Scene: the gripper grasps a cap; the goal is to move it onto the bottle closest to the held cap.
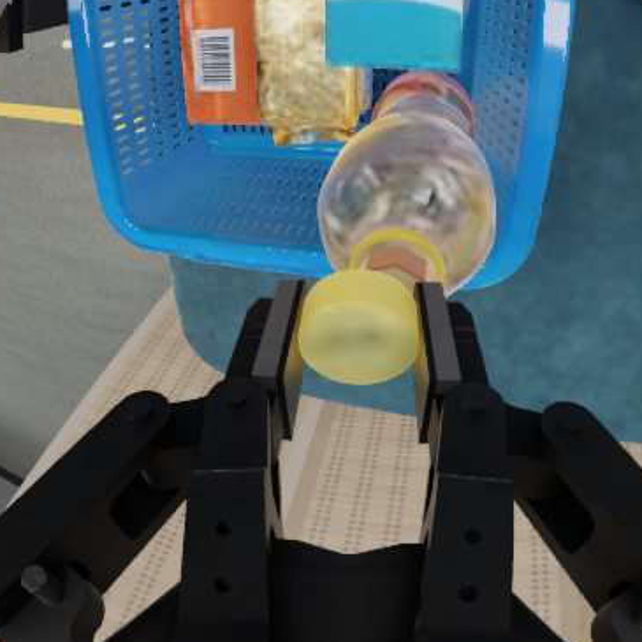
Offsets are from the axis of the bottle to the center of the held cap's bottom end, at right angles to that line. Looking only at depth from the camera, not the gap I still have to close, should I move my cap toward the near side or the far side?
Toward the far side.
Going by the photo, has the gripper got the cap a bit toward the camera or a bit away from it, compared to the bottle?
A bit toward the camera, 5 mm.
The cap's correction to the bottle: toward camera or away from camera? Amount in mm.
Away from camera, 5 mm.
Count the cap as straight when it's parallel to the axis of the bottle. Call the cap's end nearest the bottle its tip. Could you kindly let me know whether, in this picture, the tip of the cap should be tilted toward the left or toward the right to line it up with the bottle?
The tip should be tilted toward the right.
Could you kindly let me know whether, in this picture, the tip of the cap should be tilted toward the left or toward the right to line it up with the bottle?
The tip should be tilted toward the right.
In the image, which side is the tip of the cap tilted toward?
Left
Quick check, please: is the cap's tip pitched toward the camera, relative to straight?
Yes
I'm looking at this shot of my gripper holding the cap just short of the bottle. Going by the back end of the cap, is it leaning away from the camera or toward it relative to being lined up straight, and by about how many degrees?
Away from the camera, 5°
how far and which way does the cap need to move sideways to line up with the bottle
7 mm right
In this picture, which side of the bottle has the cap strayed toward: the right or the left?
It has strayed toward the left.
